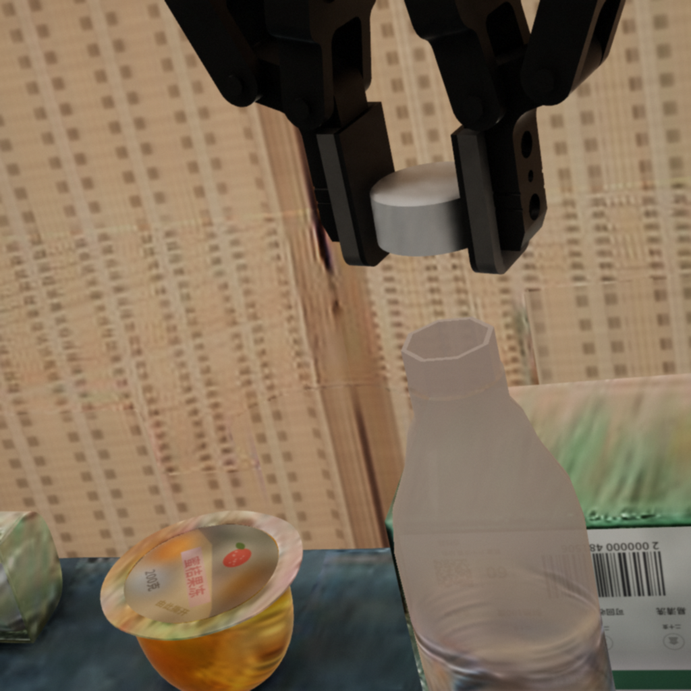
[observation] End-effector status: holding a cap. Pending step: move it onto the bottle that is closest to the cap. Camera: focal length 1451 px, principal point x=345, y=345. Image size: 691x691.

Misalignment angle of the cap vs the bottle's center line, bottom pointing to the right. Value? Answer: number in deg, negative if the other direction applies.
-3

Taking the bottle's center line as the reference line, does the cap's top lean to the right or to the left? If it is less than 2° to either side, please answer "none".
Right

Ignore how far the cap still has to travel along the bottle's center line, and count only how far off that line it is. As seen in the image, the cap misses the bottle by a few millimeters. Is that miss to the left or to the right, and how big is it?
To the right, 3 mm

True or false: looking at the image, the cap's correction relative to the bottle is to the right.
False

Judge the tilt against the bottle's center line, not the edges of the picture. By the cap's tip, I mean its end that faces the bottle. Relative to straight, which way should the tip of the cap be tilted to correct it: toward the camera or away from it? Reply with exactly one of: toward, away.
away

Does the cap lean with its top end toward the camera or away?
away
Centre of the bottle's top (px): x=447, y=338
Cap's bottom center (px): x=437, y=232
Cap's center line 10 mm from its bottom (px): x=431, y=195
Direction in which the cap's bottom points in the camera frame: [0.16, 0.90, 0.41]
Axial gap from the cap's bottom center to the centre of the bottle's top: 30 mm
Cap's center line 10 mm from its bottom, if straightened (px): x=429, y=196
